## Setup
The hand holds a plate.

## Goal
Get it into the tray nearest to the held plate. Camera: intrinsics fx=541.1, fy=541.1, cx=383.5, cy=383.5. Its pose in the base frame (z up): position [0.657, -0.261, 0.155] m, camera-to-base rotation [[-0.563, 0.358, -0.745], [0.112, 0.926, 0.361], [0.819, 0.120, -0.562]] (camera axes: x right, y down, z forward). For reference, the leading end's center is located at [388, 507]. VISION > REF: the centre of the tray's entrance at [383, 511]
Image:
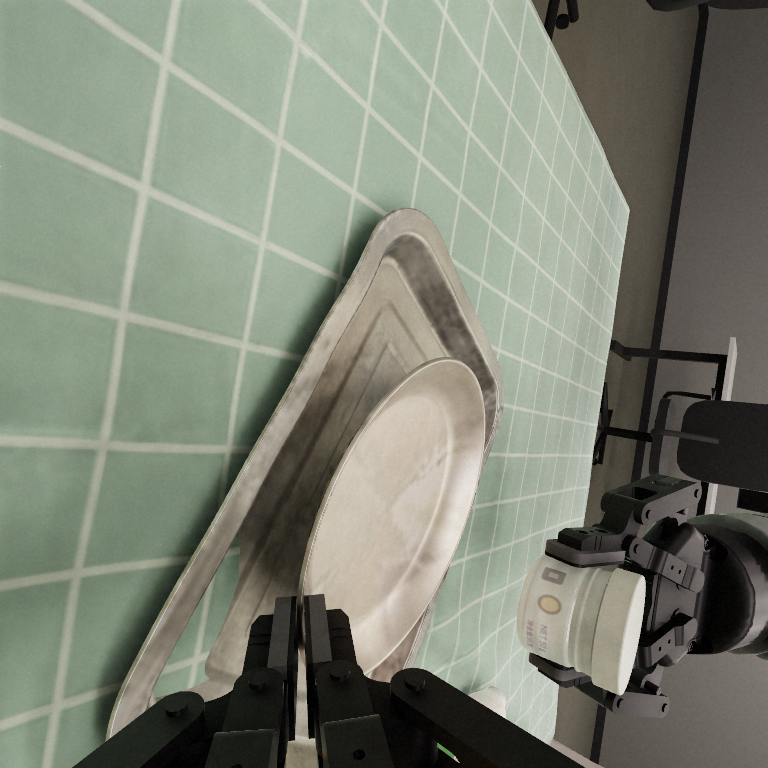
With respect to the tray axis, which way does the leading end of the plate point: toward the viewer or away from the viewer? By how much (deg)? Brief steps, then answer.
Leading end at [388, 507]
10 mm back along its center line: [408, 516]
If it were straight, that would be at [408, 513]
The difference has a component of 1.0 px away from the viewer
At about 1.15 px/mm, that's 1.0 / 1.15 = 0.9 mm
Its tail end leans asin(0.9 / 10) = 5° that way, so its leading end points toward the viewer
Answer: toward, 5 degrees
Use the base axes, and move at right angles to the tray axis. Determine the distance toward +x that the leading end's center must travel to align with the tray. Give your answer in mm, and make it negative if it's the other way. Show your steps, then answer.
Move toward the bottom of the picture ≈ 2.1 mm, along [0.66, 0.75, 0.00]
Move away from the viewer ≈ 23.4 mm, along [-0.75, 0.66, 0.00]
x: 2.1 × 0.66 + 23.4 × -0.75 = -16.2 mm
Answer: -16.2
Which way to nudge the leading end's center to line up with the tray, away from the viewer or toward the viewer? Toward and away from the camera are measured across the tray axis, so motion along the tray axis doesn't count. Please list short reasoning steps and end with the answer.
Leading end at [388, 507], tray at [383, 511]
Gap along the axis ≈ 16.1 mm
Pushed straight in, it lands at [359, 499]
Its miss has a component of 27.2 px toward the viewer
Scale that way ≈ 1.16 px/mm
Offset = 27.2 / 1.16 = 23.4 mm
Answer: away
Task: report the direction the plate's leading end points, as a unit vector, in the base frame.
[-0.01, -0.15, -0.99]
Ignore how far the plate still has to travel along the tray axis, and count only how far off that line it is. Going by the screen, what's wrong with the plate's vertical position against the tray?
It's high
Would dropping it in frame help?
Yes
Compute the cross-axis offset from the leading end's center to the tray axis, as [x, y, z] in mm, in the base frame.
[-16.3, 16.9, 0.0]
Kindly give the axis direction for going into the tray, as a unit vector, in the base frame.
[0.00, 0.00, -1.00]
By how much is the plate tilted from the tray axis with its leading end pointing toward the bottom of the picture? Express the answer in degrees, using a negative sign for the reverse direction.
-7
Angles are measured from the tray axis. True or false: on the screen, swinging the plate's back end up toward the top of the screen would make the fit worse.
False
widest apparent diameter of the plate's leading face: 264 px
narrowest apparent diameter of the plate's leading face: 114 px
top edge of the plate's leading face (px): [435, 392]
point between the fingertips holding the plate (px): [300, 634]
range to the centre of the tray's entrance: 26.8 cm
